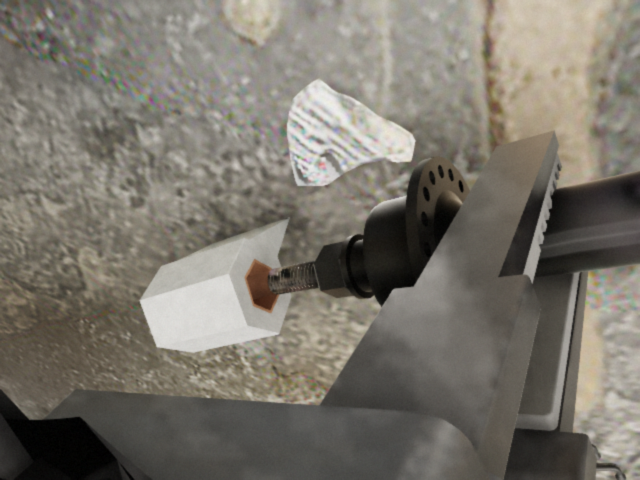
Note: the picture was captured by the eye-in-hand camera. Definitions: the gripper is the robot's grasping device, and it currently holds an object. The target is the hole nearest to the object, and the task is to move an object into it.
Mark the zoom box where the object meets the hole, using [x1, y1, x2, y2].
[180, 150, 430, 400]
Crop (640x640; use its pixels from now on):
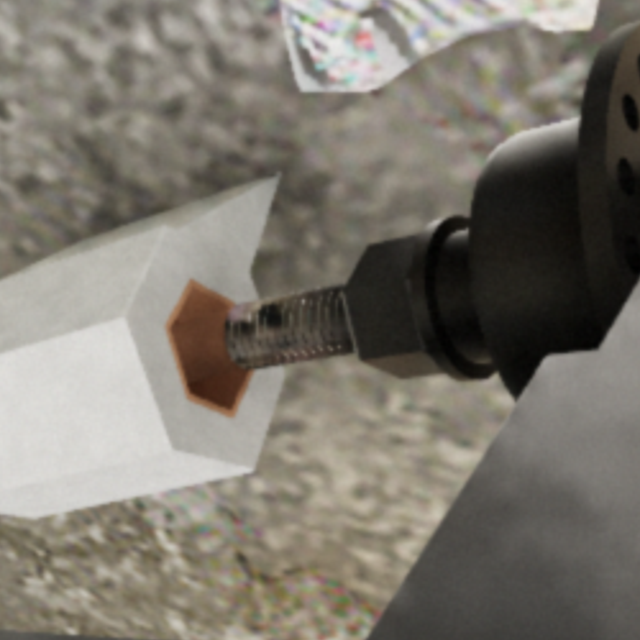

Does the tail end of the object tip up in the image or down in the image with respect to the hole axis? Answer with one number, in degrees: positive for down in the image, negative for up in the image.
+4

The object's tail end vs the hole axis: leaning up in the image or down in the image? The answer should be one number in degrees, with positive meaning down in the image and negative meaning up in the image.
+4

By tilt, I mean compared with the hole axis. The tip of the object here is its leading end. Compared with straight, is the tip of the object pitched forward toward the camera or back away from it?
The tip is pitched back away from the camera.

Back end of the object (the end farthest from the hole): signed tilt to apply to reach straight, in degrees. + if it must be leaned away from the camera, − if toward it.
7°

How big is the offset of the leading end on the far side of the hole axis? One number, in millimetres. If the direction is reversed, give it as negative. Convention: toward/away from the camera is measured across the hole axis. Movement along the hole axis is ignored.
-3.1

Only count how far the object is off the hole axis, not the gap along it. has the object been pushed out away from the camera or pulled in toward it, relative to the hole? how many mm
pulled in toward the camera, 3.1 mm
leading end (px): (240, 337)
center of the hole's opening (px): (211, 348)
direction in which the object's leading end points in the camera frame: [-0.80, 0.18, 0.57]
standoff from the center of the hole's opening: 6.4 mm
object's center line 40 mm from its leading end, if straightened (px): (570, 246)
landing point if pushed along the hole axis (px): (195, 349)
